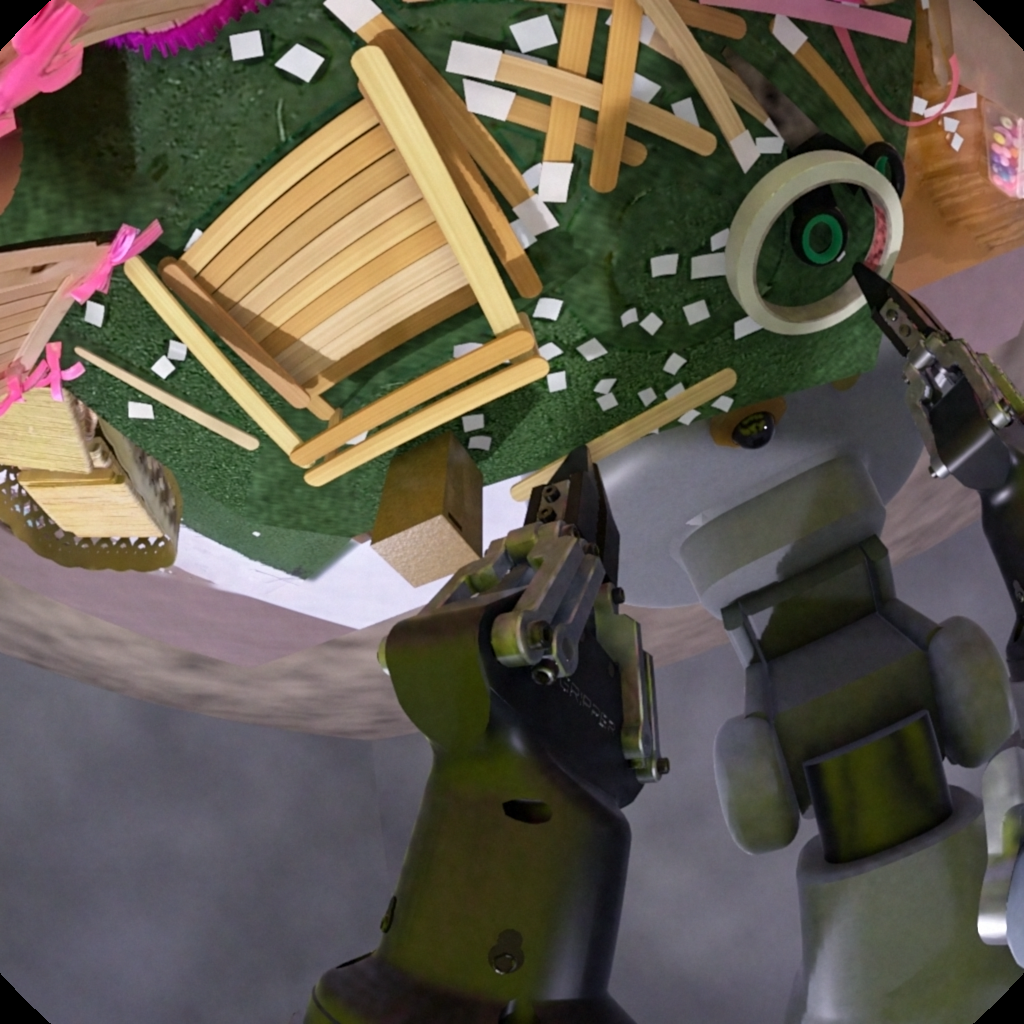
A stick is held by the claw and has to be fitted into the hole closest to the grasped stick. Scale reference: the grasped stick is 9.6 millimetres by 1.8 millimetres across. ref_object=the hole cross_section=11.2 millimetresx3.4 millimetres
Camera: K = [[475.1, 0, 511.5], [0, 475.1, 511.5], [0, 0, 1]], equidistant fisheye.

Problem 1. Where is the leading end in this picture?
(511, 497)

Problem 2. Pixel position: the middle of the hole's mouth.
(455, 522)

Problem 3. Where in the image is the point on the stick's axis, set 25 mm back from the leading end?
(564, 467)

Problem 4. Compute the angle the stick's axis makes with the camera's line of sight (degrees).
83.3

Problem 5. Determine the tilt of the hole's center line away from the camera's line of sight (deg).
66.6

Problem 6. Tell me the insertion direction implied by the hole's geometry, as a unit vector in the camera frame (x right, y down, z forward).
[-0.89, 0.36, 0.29]

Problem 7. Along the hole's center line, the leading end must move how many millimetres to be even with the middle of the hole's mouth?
26.6 mm

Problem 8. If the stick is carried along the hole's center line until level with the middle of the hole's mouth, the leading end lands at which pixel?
(456, 520)

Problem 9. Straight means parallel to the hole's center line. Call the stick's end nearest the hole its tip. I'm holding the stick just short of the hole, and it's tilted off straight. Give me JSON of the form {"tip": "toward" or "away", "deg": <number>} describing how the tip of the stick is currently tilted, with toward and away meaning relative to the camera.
{"tip": "toward", "deg": 9.3}

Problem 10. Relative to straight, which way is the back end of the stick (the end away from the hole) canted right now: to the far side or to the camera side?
Far side

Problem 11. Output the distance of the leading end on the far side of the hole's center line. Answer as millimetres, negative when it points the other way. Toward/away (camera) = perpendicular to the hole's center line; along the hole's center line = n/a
1.9

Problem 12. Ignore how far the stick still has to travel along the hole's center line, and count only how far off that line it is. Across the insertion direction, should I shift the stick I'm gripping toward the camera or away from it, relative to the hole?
I should shift it toward the camera.

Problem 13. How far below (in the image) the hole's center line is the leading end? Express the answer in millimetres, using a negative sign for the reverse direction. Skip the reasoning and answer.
-0.5

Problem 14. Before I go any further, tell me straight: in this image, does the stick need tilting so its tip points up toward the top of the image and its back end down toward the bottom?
Yes

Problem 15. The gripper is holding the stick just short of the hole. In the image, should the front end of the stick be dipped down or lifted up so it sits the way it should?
up

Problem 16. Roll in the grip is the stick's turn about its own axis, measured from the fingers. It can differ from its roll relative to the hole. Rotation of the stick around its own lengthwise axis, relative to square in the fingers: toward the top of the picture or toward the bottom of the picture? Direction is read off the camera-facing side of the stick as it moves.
down
